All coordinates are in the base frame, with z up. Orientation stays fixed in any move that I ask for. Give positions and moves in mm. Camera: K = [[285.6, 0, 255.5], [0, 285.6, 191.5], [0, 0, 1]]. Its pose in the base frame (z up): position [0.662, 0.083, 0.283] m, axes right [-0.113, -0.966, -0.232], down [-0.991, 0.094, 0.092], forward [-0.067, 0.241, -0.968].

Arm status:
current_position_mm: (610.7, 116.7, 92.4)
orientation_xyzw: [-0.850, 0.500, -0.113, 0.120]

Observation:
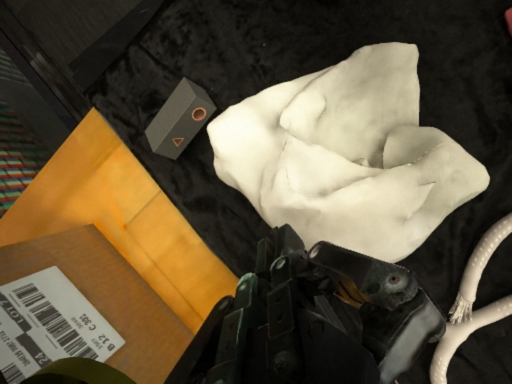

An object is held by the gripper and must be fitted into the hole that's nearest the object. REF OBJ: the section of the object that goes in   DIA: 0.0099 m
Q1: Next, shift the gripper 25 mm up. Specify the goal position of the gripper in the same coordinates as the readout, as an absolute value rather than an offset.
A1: (610.7, 116.7, 117.4)
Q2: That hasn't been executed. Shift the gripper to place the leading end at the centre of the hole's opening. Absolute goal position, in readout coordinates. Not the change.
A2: (711.5, 189.1, 27.6)
